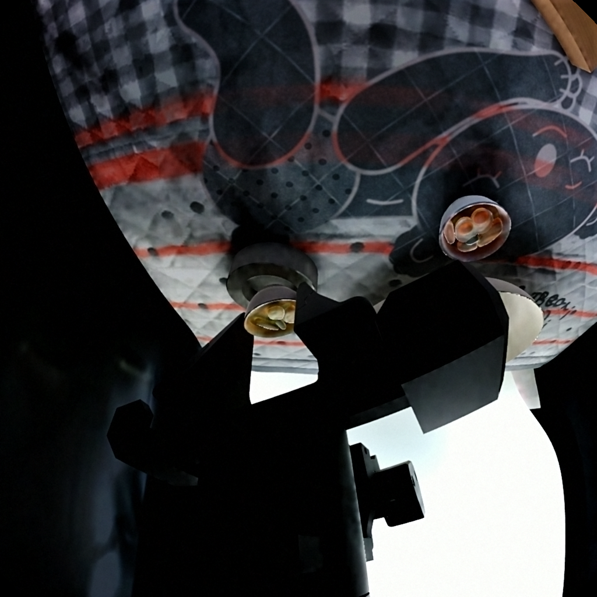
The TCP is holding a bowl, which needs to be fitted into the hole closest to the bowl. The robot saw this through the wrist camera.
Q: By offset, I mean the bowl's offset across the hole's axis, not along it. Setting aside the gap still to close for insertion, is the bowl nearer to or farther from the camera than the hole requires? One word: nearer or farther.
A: nearer
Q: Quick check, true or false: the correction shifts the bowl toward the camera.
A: False
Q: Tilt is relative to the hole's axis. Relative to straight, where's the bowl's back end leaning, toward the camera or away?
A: It's leaning toward the camera.
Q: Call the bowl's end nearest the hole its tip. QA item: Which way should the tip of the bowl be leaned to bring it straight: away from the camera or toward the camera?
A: The tip should be leaned 4.8° toward the camera.
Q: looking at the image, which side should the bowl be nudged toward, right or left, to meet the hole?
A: left
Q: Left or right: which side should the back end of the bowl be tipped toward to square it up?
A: Left
